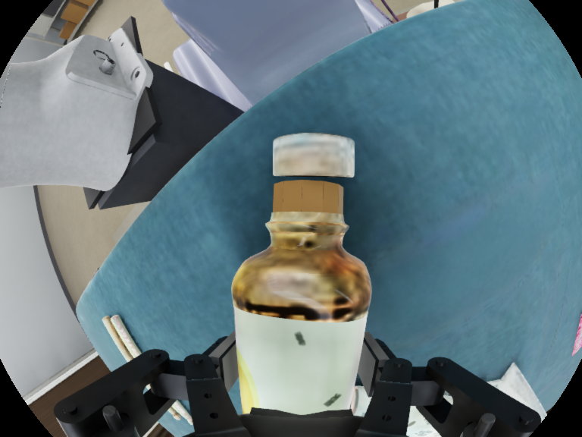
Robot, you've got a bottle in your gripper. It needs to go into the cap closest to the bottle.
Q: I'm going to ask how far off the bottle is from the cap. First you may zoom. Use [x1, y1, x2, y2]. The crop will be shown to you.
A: [170, 110, 440, 380]
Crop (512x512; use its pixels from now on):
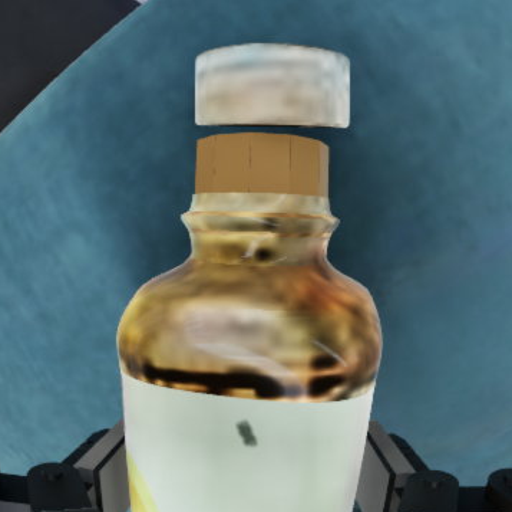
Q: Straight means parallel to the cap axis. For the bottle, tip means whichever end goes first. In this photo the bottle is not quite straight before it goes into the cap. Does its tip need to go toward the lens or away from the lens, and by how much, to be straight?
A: Toward the lens, 12°
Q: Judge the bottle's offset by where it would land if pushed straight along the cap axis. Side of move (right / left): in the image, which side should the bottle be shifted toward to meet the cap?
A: Right
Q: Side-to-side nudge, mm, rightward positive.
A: 3 mm
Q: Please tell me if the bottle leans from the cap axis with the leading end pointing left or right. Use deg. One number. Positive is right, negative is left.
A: 0
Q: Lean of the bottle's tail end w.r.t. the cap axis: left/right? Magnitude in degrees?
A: 0°
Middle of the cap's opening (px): (271, 125)
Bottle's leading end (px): (262, 145)
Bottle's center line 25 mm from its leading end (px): (259, 240)
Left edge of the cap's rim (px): (203, 125)
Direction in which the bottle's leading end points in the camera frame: [0.03, -1.00, 0.03]
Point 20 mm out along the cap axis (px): (270, 200)
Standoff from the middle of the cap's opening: 5 mm
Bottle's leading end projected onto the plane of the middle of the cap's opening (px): (262, 125)
